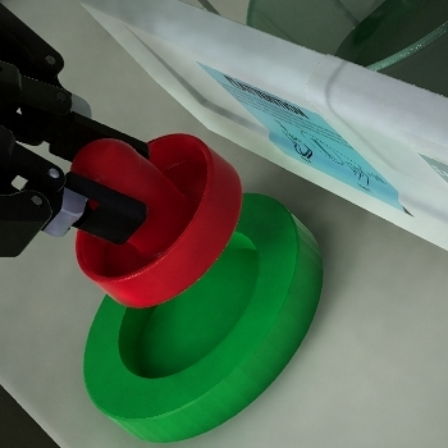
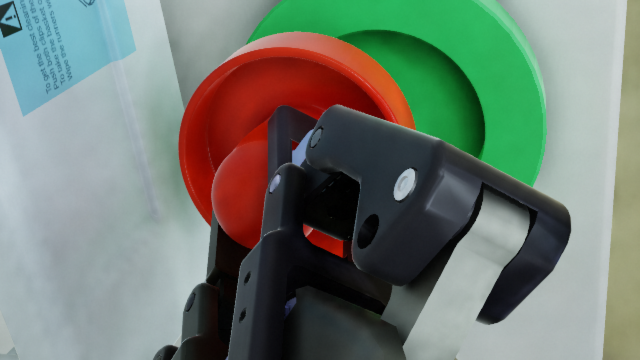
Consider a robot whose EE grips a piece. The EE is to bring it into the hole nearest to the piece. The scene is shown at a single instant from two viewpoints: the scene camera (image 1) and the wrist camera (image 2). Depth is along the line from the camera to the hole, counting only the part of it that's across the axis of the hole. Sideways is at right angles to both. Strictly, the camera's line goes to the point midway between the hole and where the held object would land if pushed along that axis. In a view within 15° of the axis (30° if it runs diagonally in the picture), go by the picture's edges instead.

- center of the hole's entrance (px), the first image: x=187, y=302
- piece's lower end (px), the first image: x=172, y=232
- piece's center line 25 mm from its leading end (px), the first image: x=135, y=200
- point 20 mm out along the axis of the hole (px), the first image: x=158, y=276
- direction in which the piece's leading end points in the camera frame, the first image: [0.60, 0.53, 0.60]
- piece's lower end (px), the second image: x=305, y=143
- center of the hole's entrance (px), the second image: x=379, y=131
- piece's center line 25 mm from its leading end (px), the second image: x=285, y=171
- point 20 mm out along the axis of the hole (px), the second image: x=368, y=153
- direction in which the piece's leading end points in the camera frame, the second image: [0.23, -0.39, 0.89]
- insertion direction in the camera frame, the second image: [0.26, -0.44, 0.86]
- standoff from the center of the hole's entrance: 35 mm
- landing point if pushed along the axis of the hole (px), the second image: x=331, y=106
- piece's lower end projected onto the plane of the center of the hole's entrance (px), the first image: x=224, y=279

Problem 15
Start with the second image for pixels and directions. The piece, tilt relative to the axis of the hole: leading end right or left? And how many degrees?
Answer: 0°

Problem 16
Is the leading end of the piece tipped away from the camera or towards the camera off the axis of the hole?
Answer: away

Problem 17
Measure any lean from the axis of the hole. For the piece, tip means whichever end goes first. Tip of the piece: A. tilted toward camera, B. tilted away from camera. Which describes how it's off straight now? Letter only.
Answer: B

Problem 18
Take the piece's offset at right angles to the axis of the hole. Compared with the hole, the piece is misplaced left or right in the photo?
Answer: Left
